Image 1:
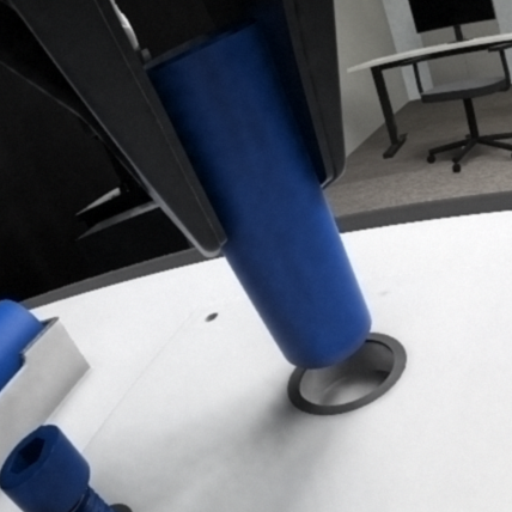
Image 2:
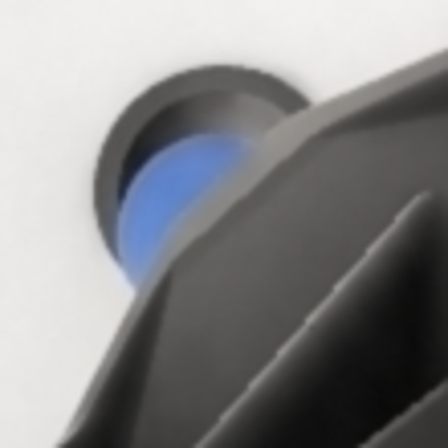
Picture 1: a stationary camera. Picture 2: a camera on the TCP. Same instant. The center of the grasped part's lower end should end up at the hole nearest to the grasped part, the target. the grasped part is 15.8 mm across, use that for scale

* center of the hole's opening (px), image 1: (345, 370)
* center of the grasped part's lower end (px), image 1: (326, 333)
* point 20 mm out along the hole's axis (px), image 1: (304, 267)
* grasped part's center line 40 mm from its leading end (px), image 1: (220, 110)
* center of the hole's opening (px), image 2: (220, 191)
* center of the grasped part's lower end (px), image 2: (212, 231)
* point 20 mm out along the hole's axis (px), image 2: (249, 250)
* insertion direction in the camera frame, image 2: [-0.13, -0.26, 0.96]
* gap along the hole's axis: 7 mm
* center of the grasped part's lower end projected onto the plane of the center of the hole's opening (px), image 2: (204, 212)
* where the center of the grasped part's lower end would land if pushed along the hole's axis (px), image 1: (339, 364)
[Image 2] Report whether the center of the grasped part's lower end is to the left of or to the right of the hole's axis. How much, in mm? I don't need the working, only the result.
left, 1 mm
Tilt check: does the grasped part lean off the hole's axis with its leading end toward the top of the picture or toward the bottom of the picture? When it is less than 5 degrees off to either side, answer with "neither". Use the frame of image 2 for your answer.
neither
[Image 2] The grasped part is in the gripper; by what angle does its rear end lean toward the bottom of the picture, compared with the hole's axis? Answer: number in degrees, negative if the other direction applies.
-4
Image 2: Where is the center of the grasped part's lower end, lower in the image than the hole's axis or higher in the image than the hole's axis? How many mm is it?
lower, 2 mm
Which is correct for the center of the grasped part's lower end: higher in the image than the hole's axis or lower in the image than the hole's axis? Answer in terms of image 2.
lower
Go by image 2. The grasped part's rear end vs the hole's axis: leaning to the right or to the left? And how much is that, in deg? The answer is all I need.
right, 11 degrees
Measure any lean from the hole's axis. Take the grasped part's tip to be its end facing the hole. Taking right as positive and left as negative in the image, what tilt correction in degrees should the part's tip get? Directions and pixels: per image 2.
11°
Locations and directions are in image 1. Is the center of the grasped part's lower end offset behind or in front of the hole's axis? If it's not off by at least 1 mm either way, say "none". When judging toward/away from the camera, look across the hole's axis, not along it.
behind
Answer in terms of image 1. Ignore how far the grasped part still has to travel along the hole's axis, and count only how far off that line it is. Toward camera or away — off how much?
2 mm away from the camera.
